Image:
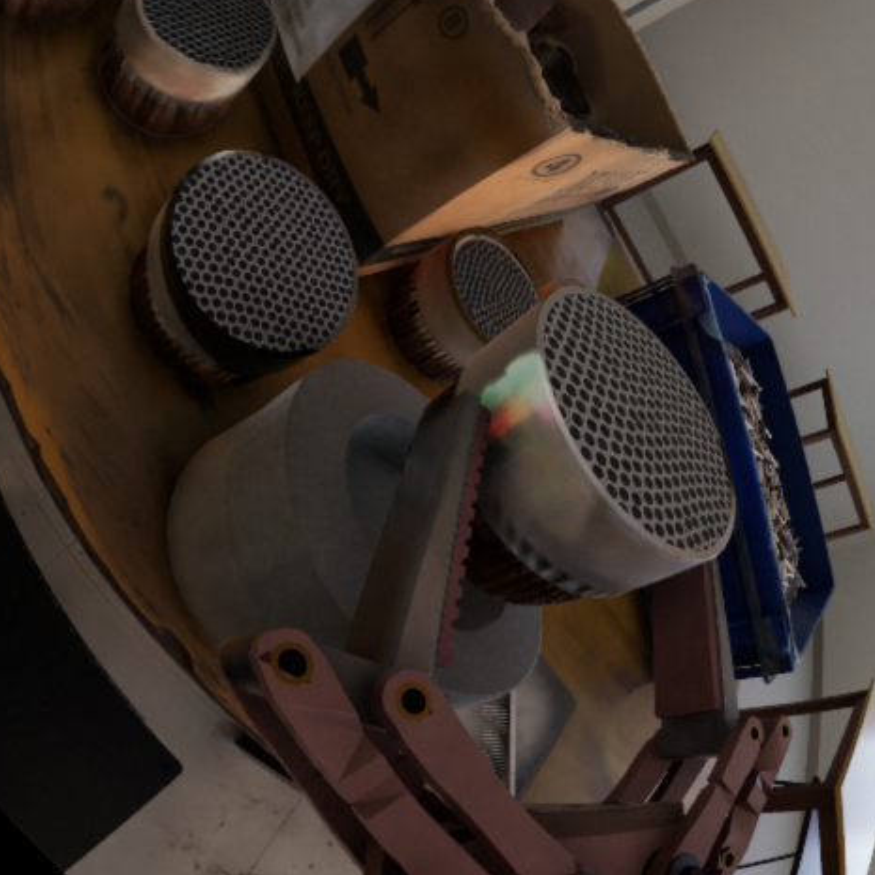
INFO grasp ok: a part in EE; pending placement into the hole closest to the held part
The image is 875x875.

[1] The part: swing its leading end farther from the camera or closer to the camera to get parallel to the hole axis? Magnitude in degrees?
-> closer, 20°
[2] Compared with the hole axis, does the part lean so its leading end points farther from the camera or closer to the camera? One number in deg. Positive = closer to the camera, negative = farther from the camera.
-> -20
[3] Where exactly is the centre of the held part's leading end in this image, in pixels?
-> [508, 493]
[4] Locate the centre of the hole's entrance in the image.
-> [435, 517]
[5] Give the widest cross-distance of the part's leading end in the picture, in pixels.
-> 233 px
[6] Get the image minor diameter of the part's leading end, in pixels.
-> 158 px
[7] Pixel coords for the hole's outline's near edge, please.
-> [369, 550]
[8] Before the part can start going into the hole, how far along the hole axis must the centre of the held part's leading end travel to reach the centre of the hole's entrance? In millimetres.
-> 28 mm
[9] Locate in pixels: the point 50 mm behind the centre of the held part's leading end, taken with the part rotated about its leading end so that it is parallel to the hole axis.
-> [644, 413]
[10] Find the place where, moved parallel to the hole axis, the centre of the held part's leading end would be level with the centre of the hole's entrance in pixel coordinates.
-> [440, 529]
